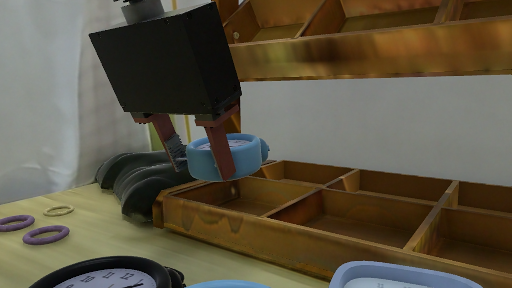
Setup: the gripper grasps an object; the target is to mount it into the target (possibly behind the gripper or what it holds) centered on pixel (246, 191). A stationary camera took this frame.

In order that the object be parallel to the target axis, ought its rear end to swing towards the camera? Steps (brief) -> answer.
If it were straight, the object would be seen about 77° from end-on
It's seen about 73° from end-on
Its rear end leans 77 - 73 = 4° towards the camera, so its lower end points away from the camera
Final answer: no
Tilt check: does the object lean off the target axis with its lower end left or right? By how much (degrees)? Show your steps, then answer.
Lower end at [226, 171]
10 mm back along its center line: [225, 163]
If it were straight, that would be at [226, 163]
The difference has a component of 0.7 px left
At about 0.84 px/mm, that's 0.7 / 0.84 = 0.8 mm
Its rear end leans asin(0.8 / 10) = 5° that way, so its lower end points right
Final answer: right, 5°
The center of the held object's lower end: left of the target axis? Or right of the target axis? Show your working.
Lower end at [226, 171], target at [246, 191]
Gap along the axis ≈ 19.8 mm
Pushed straight in, it lands at [226, 187]
Its miss has a component of 19.3 px left
Scale that way ≈ 0.84 px/mm
Offset = 19.3 / 0.84 = 23.0 mm
Final answer: left
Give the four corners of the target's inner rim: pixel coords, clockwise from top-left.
[170, 195], [236, 175], [317, 187], [260, 216]
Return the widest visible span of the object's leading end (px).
65 px
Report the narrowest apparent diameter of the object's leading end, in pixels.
19 px
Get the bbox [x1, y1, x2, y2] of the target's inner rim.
[170, 175, 317, 216]
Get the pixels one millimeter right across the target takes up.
0.9
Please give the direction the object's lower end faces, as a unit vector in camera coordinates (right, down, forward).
[0.09, 0.97, 0.23]
